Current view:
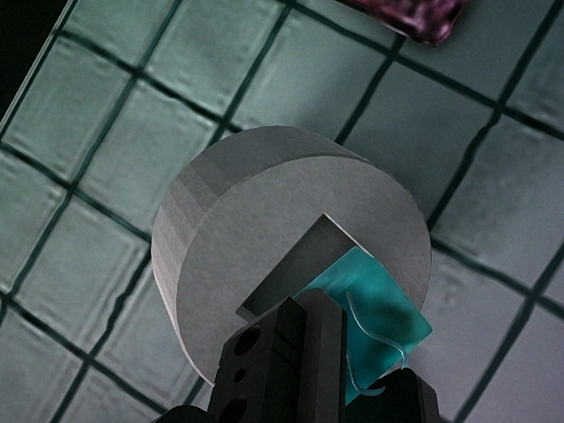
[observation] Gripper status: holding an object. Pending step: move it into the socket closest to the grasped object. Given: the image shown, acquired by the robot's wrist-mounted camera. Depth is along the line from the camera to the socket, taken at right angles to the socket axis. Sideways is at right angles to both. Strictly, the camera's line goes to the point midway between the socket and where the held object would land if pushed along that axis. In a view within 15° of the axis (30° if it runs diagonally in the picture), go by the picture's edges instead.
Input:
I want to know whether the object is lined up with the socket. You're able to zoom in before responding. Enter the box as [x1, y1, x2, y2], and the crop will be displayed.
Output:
[140, 113, 450, 423]
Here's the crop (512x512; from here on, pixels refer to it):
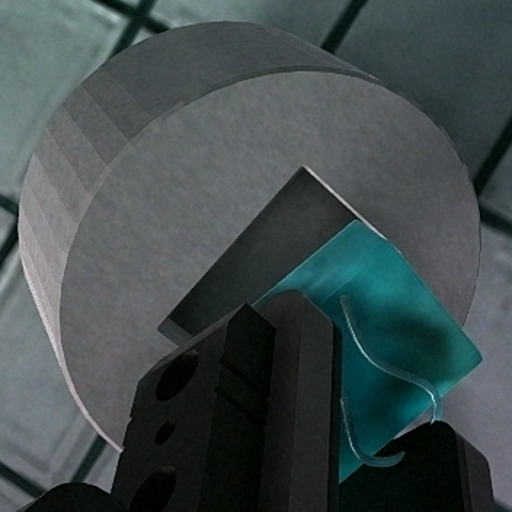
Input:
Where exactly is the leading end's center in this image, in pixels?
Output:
[316, 329]
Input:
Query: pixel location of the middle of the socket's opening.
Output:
[283, 290]
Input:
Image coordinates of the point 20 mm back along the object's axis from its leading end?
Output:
[365, 385]
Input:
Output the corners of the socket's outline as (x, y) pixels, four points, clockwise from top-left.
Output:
[303, 163], [403, 254], [264, 409], [155, 329]
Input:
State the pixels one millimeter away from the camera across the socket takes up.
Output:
5.6
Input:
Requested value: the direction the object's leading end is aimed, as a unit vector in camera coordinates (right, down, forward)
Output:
[-0.23, -0.19, 0.95]
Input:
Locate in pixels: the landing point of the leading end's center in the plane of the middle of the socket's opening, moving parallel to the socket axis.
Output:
[290, 301]
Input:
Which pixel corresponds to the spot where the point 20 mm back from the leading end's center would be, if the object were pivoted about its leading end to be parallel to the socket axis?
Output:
[381, 403]
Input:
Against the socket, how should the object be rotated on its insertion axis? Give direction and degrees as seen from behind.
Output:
Anticlockwise 9.8°
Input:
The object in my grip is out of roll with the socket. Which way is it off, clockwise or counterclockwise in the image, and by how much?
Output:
Clockwise, by 9.8°.
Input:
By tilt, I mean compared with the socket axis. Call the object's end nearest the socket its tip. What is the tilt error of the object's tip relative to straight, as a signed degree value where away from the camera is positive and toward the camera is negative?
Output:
+10.2°
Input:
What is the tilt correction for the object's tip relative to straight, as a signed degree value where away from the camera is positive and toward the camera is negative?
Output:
-10.2°
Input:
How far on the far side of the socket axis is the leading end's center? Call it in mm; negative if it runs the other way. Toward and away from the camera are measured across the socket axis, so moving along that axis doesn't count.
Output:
2.2
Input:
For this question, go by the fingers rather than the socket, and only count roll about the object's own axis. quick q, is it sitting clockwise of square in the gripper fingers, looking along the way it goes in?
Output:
yes
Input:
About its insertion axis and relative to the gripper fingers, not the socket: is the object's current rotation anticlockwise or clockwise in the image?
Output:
clockwise
